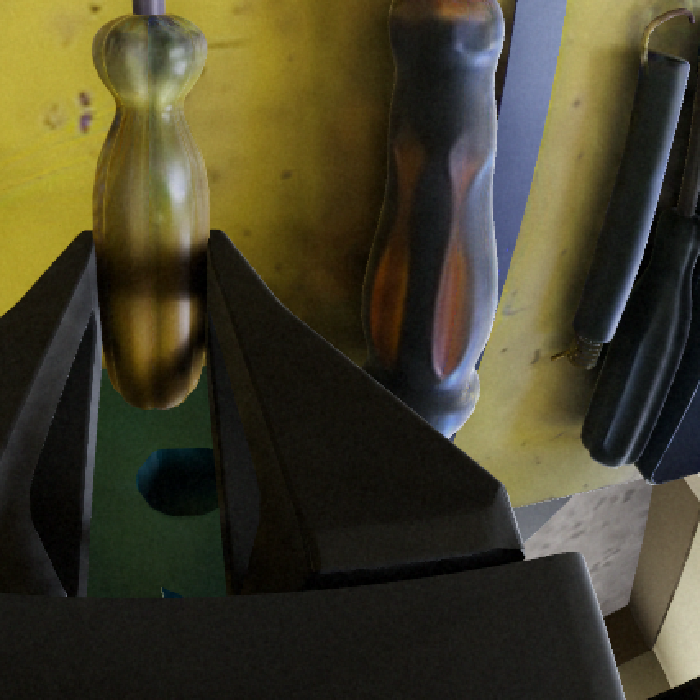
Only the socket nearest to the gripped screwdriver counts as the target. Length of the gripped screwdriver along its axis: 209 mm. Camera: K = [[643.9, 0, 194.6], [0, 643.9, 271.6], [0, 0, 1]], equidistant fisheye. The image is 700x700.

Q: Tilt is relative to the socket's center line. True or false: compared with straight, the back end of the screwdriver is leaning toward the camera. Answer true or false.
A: false
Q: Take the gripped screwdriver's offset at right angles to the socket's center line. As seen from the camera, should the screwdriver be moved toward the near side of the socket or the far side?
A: far
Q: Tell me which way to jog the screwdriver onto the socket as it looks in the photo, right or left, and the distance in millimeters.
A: Right, 5.5 millimeters
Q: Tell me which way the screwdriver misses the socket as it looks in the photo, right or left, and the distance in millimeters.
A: Left, 5.5 millimeters
